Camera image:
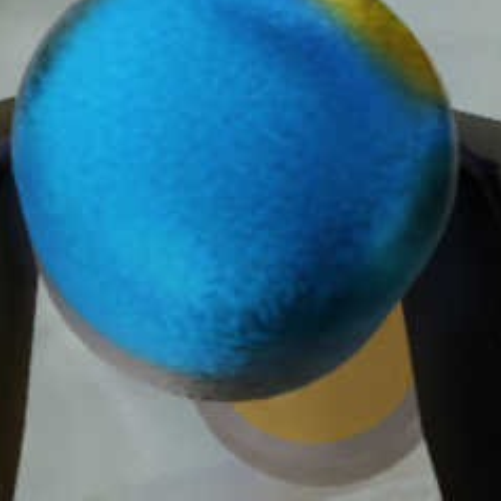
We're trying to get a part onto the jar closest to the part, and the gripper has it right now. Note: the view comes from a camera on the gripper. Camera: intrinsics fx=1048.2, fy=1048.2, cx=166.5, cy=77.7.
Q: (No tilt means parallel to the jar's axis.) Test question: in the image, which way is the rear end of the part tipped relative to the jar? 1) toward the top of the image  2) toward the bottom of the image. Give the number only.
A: 1
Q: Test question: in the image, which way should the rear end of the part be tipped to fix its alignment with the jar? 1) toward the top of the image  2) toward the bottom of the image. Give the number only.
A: 2
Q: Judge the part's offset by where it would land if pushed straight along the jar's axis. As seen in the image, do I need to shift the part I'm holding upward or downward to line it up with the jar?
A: downward
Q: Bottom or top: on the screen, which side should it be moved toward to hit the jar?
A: bottom
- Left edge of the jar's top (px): [177, 326]
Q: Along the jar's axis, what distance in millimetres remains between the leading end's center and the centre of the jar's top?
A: Hard to tell when looking along the axis: probably 15 to 27 mm. A look from the side would settle it.
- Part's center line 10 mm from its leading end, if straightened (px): [205, 183]
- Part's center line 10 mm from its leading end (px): [228, 165]
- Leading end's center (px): [220, 211]
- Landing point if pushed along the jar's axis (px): [242, 252]
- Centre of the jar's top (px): [309, 324]
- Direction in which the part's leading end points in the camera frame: [-0.02, 0.48, 0.88]
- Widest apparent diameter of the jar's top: 272 px
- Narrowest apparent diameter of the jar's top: 261 px
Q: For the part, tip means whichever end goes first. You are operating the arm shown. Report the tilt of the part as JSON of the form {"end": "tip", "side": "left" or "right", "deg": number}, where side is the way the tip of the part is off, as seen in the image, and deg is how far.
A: {"end": "tip", "side": "left", "deg": 10.7}
